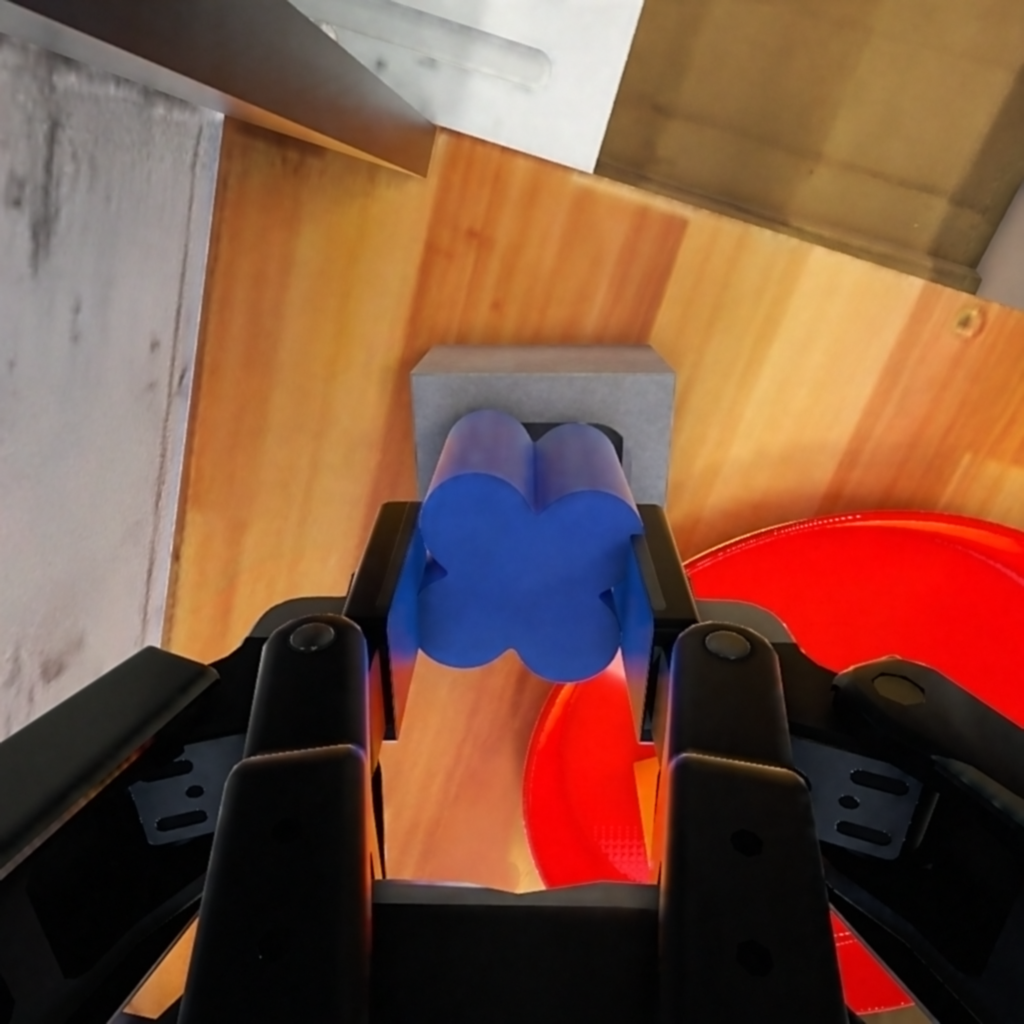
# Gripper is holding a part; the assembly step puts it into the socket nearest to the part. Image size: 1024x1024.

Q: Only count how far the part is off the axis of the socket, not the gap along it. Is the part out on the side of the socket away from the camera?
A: No
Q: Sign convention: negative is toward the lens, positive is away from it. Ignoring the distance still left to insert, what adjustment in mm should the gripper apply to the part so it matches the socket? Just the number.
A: 3.0
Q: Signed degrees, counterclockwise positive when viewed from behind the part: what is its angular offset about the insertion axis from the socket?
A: -9
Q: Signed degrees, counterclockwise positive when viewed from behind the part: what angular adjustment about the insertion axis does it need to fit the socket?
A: +9
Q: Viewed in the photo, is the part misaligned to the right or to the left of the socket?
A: Left
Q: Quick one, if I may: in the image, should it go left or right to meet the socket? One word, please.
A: right
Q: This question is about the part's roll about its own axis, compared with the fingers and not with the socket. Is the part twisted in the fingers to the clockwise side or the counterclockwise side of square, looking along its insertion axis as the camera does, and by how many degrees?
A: the clockwise side, 9 degrees
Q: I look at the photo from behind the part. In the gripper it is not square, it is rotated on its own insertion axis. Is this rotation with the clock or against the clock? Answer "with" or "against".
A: with
